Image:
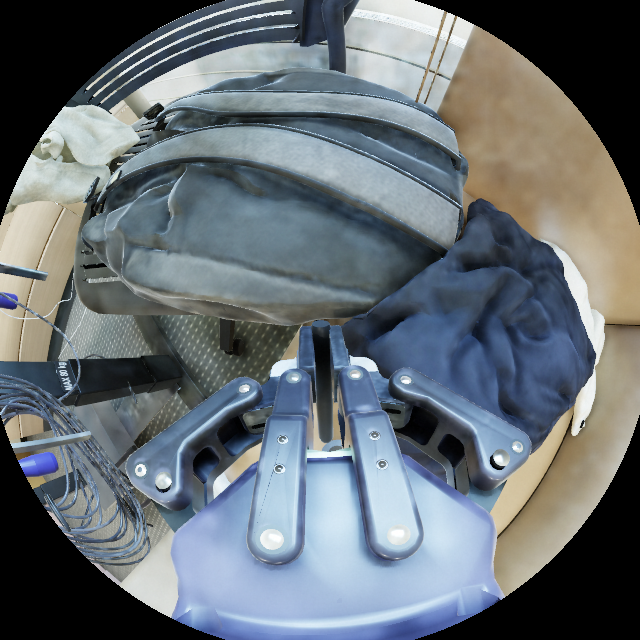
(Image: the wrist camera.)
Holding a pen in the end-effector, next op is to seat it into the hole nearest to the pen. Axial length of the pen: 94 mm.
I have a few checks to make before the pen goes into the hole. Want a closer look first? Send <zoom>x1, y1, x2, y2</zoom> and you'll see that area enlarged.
<zoom>280, 370, 380, 470</zoom>
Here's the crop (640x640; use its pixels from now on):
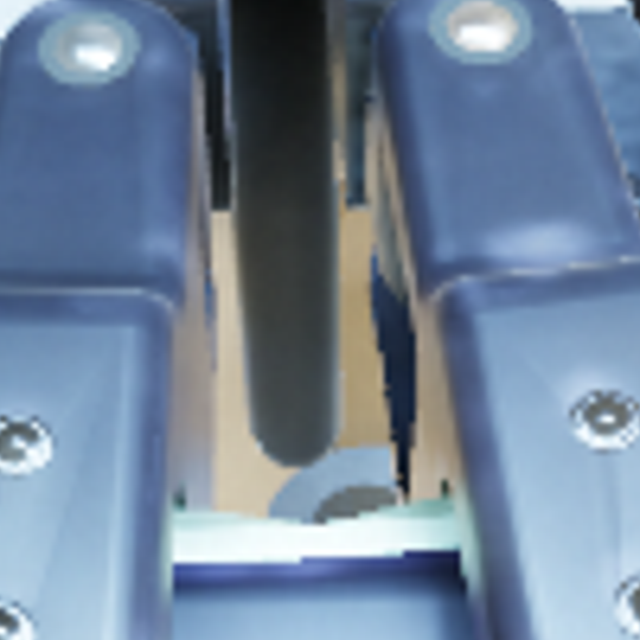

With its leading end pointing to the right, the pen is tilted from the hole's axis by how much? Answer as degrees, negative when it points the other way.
-7.7

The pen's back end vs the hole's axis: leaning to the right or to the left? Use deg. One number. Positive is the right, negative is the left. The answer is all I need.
7.7

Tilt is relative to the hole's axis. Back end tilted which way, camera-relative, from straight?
Toward the camera.

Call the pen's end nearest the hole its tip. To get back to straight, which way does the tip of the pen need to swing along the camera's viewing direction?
Toward the camera

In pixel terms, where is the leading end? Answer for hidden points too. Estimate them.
(296, 439)

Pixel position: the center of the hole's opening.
(359, 519)

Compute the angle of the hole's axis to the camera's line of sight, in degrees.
35.9 degrees

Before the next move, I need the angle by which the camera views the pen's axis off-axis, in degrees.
37.2 degrees

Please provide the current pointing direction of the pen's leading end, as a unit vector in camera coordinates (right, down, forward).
[0.05, 0.92, 0.39]

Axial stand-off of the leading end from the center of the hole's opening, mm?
18 mm

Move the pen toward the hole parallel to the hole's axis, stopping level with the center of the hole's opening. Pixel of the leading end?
(321, 525)
